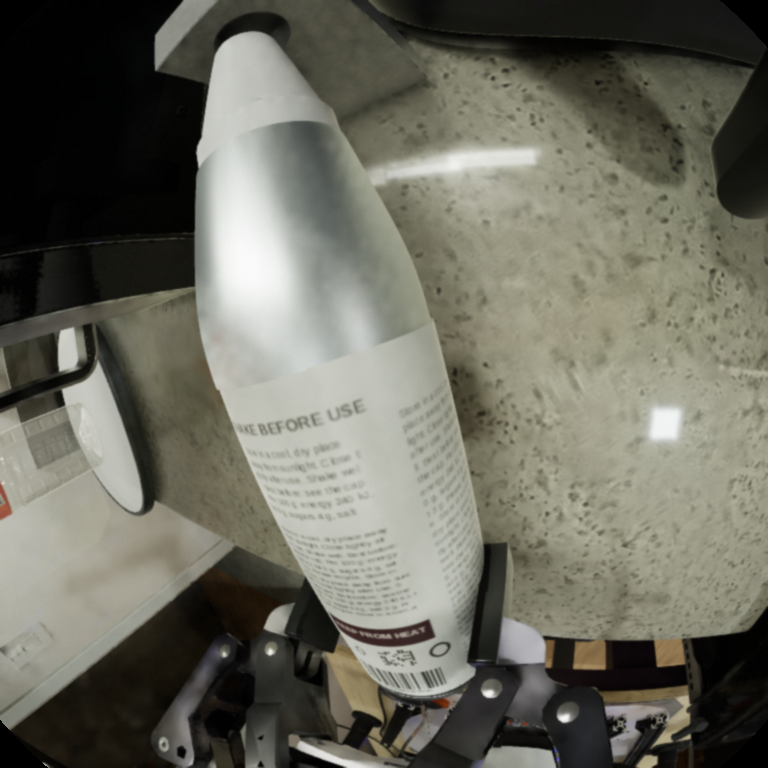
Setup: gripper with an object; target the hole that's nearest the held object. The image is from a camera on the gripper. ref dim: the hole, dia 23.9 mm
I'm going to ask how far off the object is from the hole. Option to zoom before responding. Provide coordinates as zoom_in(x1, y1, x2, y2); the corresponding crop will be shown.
zoom_in(60, 0, 400, 340)
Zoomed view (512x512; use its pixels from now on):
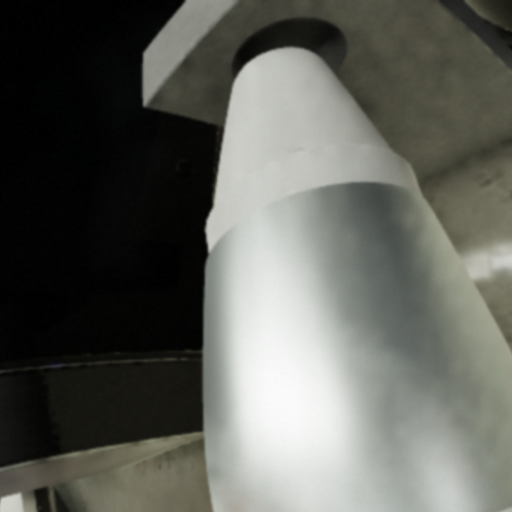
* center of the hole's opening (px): (289, 59)
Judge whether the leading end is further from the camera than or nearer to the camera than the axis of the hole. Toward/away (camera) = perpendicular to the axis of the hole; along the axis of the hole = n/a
nearer
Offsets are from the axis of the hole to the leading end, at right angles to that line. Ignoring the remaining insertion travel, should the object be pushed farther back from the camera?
Yes.
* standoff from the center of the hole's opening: 6.6 mm
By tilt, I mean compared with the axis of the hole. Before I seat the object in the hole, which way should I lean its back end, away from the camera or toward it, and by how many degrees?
Toward the camera, by 3 degrees.
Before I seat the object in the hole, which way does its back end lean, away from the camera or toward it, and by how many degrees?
Away from the camera, by 3 degrees.
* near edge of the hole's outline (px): (281, 20)
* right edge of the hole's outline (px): (347, 45)
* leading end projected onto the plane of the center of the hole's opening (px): (274, 54)
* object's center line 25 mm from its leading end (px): (297, 159)
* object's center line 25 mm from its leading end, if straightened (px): (297, 155)
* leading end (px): (278, 72)
